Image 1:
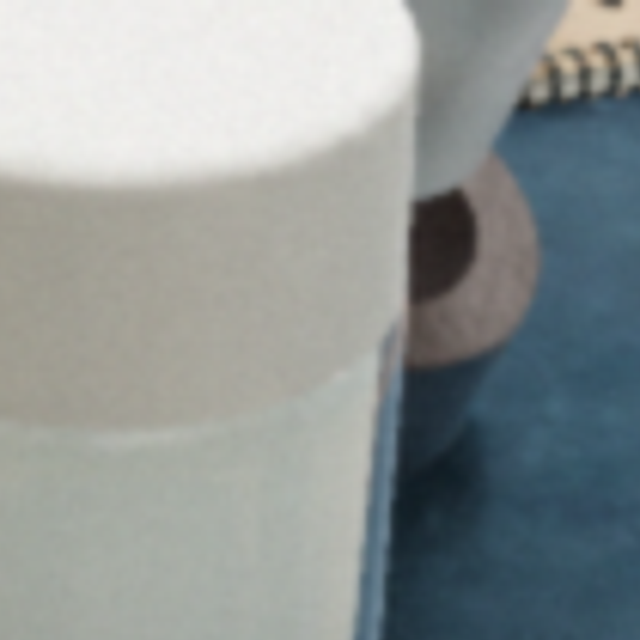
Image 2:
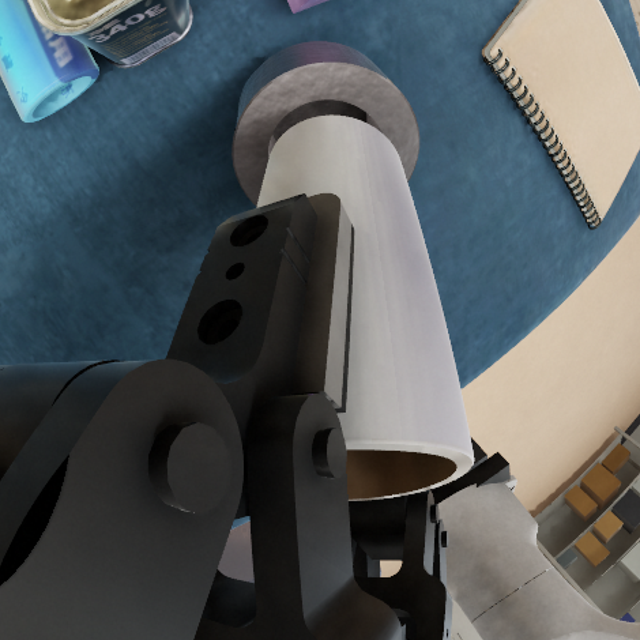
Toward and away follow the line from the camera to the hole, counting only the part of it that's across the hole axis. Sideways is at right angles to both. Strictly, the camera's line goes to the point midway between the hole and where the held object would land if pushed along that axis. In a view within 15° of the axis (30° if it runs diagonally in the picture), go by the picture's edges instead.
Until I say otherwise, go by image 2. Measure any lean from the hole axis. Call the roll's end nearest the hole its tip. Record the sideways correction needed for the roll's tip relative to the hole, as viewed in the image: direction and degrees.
Left, 7°
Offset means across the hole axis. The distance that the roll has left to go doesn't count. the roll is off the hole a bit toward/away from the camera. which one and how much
toward, 7.1 mm
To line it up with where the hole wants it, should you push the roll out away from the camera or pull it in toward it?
Push out
